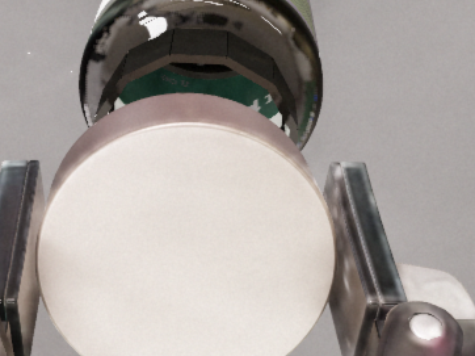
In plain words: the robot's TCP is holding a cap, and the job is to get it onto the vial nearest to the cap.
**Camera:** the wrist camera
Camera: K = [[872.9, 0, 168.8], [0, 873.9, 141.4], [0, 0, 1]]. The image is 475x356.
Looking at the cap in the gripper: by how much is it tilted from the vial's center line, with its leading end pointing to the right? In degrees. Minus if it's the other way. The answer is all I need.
-4
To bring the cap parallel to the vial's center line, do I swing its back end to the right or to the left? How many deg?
left, 4 degrees
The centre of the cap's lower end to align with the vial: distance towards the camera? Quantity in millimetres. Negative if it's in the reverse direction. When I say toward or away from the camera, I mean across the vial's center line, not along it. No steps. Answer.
-1.8
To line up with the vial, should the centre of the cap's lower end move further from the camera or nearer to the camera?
further
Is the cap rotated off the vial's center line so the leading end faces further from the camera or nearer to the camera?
further
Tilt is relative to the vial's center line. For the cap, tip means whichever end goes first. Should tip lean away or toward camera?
toward
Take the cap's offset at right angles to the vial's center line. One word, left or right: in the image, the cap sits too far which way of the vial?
left
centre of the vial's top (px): [194, 147]
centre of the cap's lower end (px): [183, 222]
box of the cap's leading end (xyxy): [46, 92, 319, 340]
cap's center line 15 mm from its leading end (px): [186, 258]
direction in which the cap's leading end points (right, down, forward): [-0.02, -0.35, 0.94]
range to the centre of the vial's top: 20.3 cm
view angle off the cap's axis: 26 degrees
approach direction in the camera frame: [0.07, -0.50, 0.86]
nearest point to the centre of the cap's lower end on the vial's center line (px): [187, 230]
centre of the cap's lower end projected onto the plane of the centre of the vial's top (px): [191, 140]
